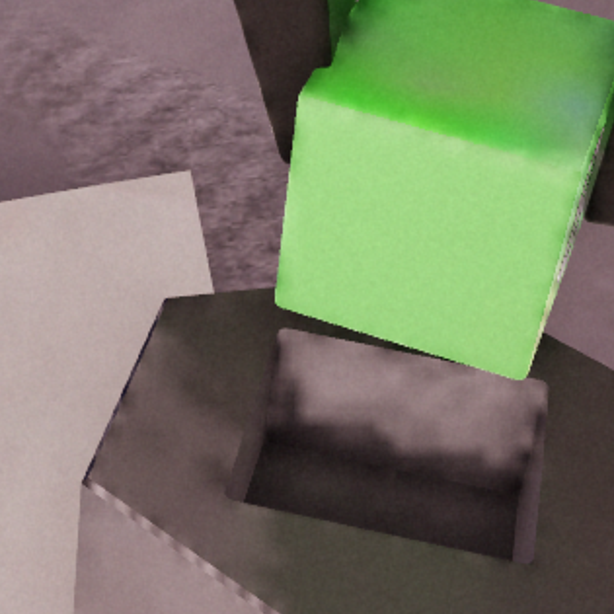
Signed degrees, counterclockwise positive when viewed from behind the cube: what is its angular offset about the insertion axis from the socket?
-8

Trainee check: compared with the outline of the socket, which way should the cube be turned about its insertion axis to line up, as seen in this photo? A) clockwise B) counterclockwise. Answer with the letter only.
B

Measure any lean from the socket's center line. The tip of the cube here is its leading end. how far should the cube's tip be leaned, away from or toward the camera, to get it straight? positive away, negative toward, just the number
-8°

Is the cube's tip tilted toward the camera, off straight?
No.

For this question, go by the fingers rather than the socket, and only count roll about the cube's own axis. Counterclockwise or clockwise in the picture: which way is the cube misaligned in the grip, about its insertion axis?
clockwise

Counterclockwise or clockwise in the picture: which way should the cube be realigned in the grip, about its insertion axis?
counterclockwise

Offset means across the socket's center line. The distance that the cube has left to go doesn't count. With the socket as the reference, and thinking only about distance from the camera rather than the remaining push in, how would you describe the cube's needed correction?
Closer to the camera

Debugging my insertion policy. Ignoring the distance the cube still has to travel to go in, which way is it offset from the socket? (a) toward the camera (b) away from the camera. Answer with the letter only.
b
